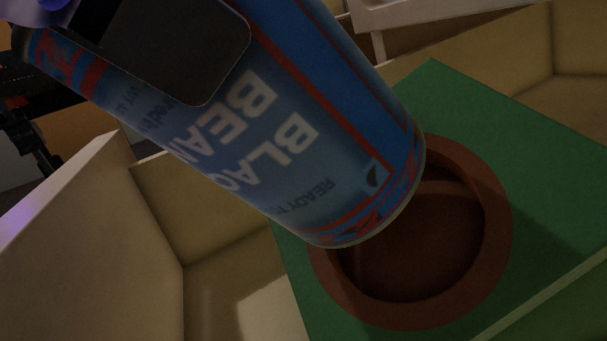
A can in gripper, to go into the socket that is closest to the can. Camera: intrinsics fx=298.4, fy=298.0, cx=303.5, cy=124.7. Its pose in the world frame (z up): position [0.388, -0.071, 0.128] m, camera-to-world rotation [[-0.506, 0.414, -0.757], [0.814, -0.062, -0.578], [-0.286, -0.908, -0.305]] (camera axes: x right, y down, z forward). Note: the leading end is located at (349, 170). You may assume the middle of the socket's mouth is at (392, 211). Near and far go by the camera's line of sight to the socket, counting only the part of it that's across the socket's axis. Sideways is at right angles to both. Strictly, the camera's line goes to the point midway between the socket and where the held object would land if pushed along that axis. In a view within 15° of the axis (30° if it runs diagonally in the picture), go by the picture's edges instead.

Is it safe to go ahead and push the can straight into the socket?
Not yet. Tilt the can's tail end 7.5 degrees right and 10.9 degrees to the near side, pivoting on its leading end. Shift the can 3.9 mm right and 16.7 mm to the near side. Then guide it straight in.
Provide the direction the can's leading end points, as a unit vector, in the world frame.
[-0.43, 0.22, -0.87]
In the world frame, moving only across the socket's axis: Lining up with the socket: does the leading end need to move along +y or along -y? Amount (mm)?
+y, 14.5 mm
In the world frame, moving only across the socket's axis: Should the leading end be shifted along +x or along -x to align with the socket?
+x
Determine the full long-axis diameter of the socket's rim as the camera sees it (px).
164 px
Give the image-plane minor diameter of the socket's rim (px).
156 px
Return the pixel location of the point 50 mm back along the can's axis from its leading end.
(274, 101)
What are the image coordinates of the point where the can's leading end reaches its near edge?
(387, 226)
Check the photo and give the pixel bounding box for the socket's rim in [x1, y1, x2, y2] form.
[321, 145, 484, 302]
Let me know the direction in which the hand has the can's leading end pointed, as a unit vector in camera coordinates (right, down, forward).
[0.65, 0.60, 0.46]
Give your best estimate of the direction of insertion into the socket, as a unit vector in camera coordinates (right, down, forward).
[0.49, 0.60, 0.63]
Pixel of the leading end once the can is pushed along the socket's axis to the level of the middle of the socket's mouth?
(366, 192)
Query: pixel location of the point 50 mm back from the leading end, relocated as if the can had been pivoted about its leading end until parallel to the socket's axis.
(293, 99)
